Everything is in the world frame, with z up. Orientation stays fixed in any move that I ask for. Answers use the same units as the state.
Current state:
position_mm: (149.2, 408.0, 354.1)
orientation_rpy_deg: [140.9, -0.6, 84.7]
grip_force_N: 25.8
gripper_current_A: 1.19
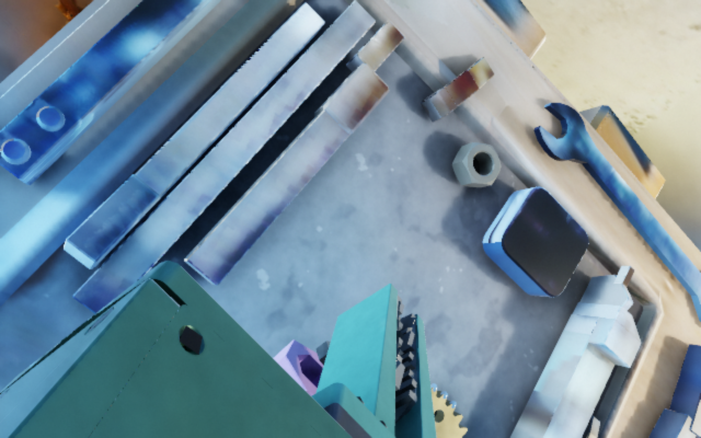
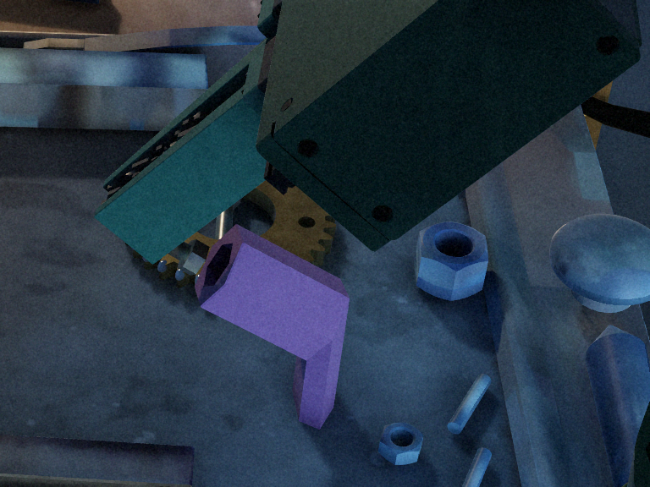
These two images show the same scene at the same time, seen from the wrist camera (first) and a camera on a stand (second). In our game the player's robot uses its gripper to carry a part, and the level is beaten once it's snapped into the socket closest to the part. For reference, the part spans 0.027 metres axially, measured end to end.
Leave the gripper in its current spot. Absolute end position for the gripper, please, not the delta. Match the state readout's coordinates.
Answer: (149.2, 408.0, 354.1)
